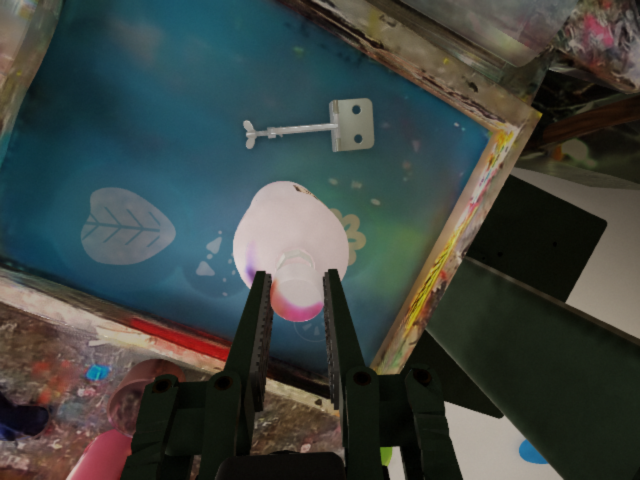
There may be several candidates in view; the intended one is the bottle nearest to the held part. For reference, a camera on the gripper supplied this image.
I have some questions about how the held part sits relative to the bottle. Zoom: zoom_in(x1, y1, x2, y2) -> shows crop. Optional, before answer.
zoom_in(250, 220, 350, 320)
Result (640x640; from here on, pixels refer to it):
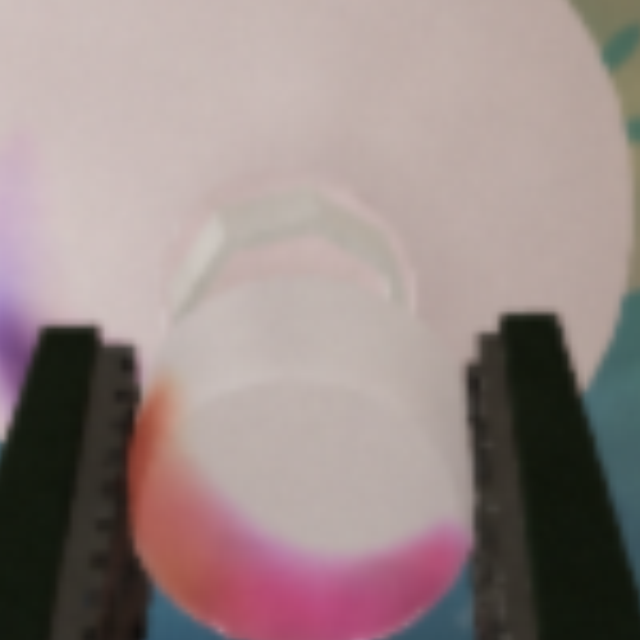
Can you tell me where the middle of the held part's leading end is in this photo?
[306, 422]
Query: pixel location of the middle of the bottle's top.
[297, 337]
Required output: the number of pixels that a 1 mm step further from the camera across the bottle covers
10.6
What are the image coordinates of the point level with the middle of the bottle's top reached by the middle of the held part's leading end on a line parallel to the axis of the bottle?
[292, 360]
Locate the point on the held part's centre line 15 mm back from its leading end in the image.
[302, 510]
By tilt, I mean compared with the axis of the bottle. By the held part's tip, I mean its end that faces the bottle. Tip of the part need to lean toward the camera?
No
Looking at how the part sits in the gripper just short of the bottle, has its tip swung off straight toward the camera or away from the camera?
Its tip has swung 7° toward the camera.
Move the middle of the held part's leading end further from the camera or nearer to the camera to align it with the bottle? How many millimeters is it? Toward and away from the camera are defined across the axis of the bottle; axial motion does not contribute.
nearer, 1.9 mm
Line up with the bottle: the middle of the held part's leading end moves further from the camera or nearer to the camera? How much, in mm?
nearer, 1.9 mm
